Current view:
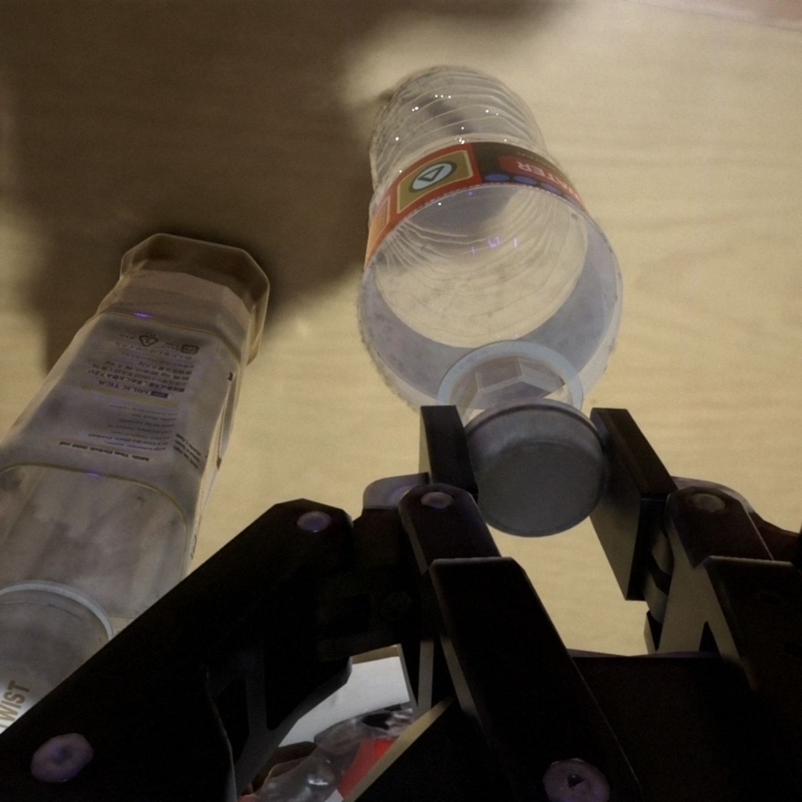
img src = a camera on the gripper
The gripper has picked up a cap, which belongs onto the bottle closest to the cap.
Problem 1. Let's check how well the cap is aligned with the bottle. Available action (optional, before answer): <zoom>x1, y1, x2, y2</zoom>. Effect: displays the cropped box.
<zoom>400, 300, 670, 570</zoom>
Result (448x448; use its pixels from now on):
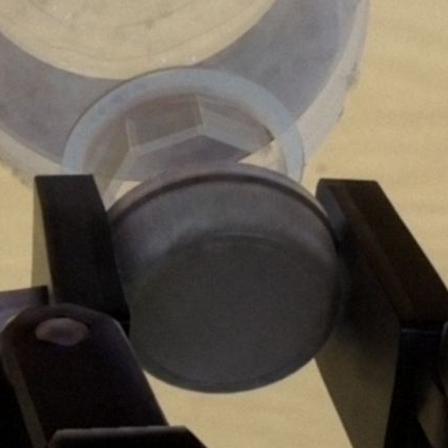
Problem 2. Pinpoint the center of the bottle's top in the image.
(194, 208)
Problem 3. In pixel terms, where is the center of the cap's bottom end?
(209, 258)
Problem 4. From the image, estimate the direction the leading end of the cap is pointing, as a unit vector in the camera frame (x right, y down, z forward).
[-0.01, -0.52, 0.85]
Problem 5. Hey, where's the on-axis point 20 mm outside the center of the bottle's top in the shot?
(217, 311)
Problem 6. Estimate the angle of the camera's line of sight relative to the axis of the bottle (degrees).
36°
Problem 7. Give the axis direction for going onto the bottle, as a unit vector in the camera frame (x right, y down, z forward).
[-0.01, -0.54, 0.84]
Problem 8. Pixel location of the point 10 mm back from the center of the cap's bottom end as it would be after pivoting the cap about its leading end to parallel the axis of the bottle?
(221, 310)
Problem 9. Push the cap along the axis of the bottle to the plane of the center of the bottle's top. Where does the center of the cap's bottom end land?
(201, 222)
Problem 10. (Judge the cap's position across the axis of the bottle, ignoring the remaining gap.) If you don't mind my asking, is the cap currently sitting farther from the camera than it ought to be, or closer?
farther
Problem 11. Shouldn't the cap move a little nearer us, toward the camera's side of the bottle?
Yes
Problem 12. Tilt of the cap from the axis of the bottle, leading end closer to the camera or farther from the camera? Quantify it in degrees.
Farther, 2°
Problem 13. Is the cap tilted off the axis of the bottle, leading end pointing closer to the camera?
No
